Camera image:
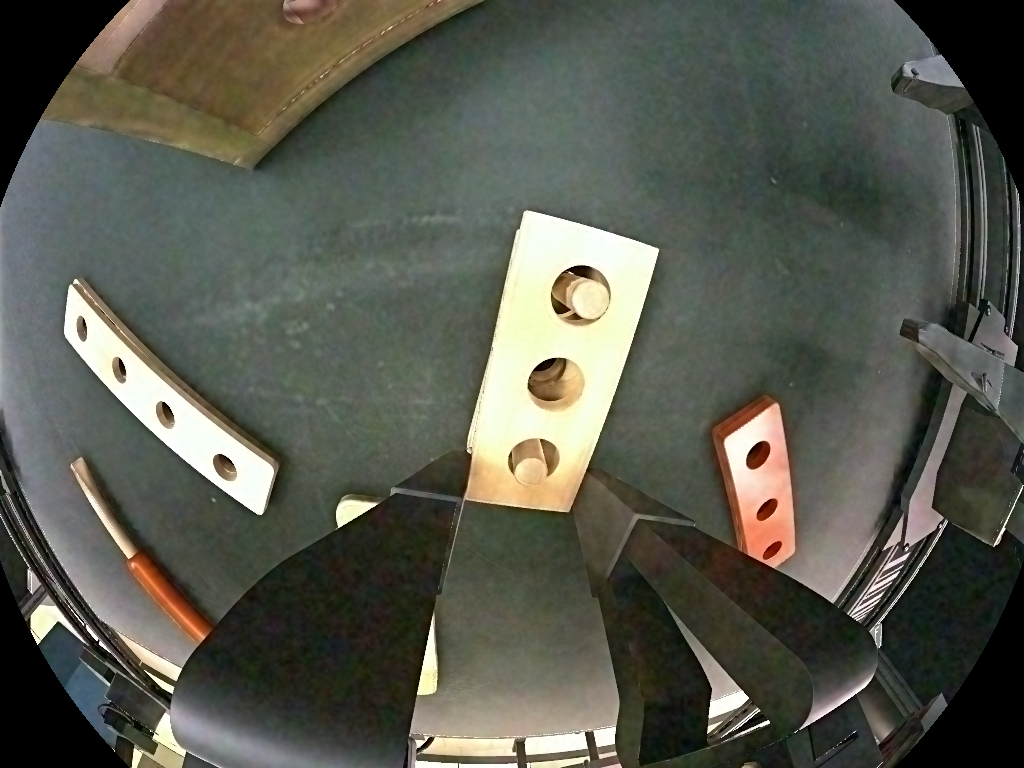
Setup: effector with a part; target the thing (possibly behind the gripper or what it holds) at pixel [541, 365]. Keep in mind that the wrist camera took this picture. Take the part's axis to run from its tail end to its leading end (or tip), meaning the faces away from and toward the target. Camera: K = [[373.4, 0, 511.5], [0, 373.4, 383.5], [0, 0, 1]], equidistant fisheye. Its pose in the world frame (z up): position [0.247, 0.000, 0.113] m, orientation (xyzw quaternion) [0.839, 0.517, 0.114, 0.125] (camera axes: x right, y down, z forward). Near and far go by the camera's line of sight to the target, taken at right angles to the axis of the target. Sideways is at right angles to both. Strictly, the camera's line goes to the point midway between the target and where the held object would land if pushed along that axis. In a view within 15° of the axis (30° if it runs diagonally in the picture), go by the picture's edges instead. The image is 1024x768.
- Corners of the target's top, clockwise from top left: [516, 227], [623, 254], [560, 479], [467, 465]
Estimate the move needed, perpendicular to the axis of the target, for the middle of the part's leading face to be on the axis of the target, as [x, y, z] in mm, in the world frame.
[2.0, -0.4, 0.0]
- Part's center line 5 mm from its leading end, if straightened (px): [553, 386]
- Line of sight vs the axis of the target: 18 degrees
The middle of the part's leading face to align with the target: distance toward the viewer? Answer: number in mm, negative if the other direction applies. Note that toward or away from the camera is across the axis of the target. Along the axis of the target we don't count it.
-2.0
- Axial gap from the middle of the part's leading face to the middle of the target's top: 17.0 mm
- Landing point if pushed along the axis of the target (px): [540, 359]
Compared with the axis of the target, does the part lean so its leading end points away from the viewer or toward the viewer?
Toward
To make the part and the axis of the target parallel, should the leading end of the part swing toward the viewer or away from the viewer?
Away
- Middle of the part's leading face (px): [550, 378]
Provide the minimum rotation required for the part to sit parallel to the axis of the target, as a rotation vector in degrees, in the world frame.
[-1, -4, 0]
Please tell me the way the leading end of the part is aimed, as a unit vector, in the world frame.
[-0.07, 0.02, -1.00]
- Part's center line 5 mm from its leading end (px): [553, 387]
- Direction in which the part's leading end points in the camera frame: [-0.07, -0.39, 0.92]
